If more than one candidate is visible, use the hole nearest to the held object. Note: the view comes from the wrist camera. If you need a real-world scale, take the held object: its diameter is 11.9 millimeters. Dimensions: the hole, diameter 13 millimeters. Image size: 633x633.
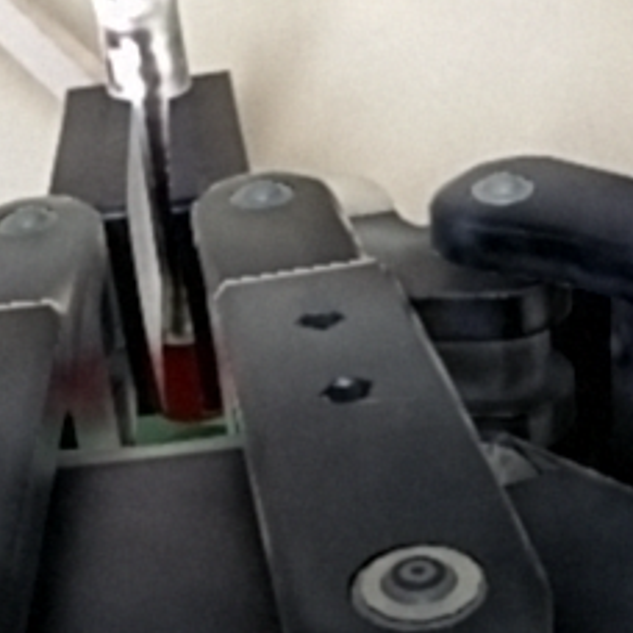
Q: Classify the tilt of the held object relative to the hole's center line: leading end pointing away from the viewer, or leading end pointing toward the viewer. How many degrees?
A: 0°
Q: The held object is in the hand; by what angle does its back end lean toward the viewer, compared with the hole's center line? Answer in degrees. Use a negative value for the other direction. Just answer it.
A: 0
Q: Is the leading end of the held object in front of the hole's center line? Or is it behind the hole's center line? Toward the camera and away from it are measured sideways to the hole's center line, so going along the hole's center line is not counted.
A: Behind
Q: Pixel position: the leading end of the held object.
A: (198, 406)
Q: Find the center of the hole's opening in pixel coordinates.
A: (205, 455)
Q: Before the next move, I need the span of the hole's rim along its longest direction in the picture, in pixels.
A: 112 px
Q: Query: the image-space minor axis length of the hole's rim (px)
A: 62 px
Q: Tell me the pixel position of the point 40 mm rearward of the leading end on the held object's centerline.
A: (150, 91)
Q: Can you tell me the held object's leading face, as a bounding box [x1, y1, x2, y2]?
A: [149, 380, 248, 434]
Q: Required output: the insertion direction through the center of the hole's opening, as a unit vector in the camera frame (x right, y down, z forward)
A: [0.13, 0.95, 0.28]
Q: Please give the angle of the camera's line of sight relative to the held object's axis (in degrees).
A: 58°
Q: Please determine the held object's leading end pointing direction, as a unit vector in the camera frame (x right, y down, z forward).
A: [0.13, 0.95, 0.28]
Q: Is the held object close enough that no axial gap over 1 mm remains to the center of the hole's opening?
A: No
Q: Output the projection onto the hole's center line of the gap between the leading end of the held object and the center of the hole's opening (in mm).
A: 4.8 mm
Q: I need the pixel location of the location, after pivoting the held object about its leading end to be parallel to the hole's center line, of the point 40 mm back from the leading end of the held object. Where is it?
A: (151, 91)
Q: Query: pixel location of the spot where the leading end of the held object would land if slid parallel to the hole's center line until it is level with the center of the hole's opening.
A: (204, 439)
